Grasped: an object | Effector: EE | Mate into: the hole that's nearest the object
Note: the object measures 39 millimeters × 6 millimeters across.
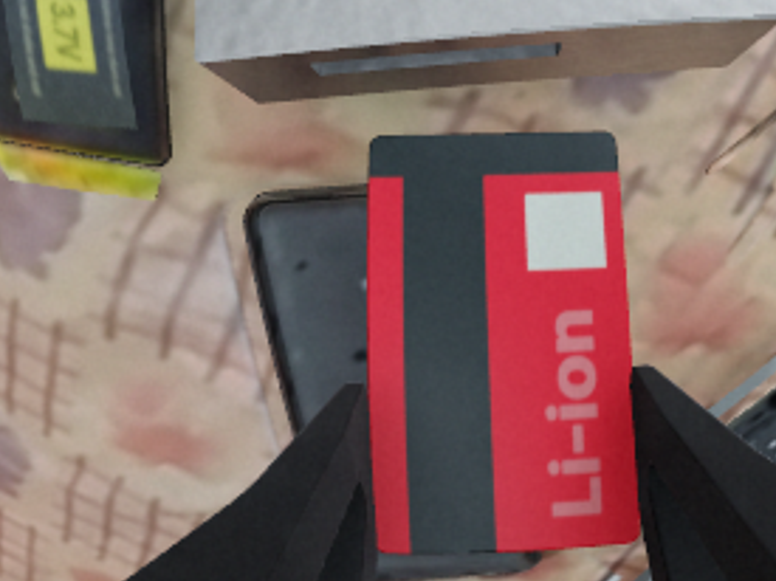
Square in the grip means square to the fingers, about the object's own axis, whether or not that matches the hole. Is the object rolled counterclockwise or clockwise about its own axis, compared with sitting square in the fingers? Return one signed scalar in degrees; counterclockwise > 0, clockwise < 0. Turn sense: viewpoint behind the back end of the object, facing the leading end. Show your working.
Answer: Across its leading end, its midline runs from (371, 140) to (612, 135)
Square in the fingers, that would run from (372, 141) to (612, 135)
So it's rolled about 1° clockwise
Answer: -1

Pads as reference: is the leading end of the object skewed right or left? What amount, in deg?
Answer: Right, 2°

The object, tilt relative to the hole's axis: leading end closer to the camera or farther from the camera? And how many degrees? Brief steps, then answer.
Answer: If it were straight, the object would be seen about 81° from end-on
It's seen about 71° from end-on
Its back end leans 81 - 71 = 10° closer to the camera, so its leading end points farther from the camera
Answer: Farther, 10°

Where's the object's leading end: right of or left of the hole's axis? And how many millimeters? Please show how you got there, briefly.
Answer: Leading end at (492, 138), hole at (436, 58)
Gap along the axis ≈ 13.8 mm
Pushed straight in, it lands at (485, 55)
Its miss has a component of 49.4 px right
Scale that way ≈ 6.12 px/mm
Offset = 49.4 / 6.12 = 8.1 mm
Answer: Right, 8.1 mm

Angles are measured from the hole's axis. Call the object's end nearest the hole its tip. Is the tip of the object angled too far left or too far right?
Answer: Too far right

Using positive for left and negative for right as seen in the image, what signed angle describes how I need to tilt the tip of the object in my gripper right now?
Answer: 3°

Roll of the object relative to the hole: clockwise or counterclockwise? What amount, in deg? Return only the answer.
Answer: Clockwise, 1°

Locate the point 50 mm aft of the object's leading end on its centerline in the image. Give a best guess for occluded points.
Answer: (503, 458)

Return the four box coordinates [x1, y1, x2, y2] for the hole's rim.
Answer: [309, 42, 562, 75]

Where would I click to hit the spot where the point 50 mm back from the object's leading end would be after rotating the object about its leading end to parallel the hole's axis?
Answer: (520, 447)

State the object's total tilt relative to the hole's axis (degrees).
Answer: 10°
